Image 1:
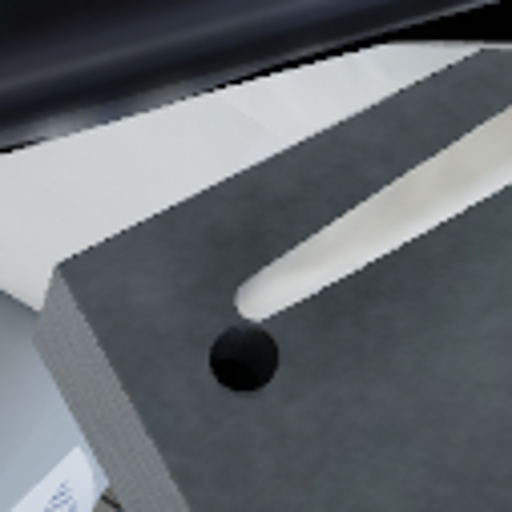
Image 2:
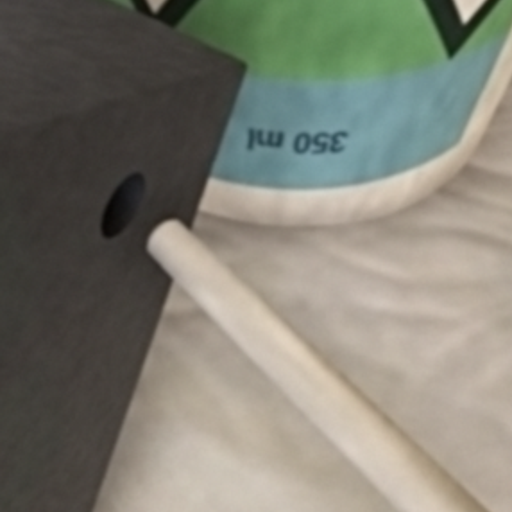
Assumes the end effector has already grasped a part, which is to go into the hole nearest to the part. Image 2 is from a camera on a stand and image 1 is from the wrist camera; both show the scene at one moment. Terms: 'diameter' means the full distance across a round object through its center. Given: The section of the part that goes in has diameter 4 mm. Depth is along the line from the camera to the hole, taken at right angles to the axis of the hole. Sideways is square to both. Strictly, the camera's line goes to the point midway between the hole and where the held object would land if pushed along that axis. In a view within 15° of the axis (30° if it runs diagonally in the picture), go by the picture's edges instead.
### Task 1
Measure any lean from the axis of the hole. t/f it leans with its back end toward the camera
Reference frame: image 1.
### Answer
false
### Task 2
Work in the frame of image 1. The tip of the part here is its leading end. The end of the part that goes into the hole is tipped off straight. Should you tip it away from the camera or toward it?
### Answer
away
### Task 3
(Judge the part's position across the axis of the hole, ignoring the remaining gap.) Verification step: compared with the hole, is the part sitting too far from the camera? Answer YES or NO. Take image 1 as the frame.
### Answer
YES
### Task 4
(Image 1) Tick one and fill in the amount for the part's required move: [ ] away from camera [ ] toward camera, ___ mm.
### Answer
Toward camera, 4.0 mm
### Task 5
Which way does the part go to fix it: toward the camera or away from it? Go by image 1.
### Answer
Toward the camera, 4.0 mm.
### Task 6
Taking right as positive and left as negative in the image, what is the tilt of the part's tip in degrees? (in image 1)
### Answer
-13°
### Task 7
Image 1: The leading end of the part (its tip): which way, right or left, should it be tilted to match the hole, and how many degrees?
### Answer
Right, 13°
